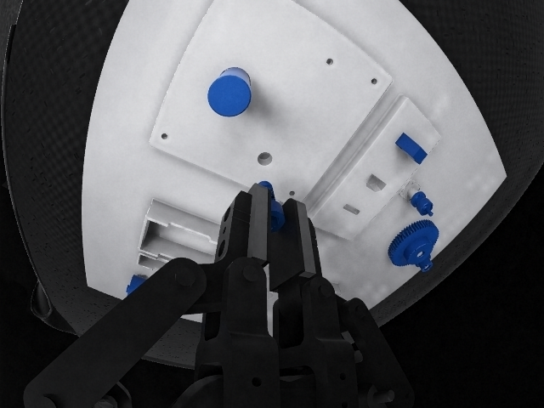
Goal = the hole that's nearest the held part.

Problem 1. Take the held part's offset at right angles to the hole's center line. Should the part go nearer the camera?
Yes
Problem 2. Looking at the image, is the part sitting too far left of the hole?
Yes
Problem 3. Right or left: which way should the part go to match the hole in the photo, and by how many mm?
Right, 2.8 mm
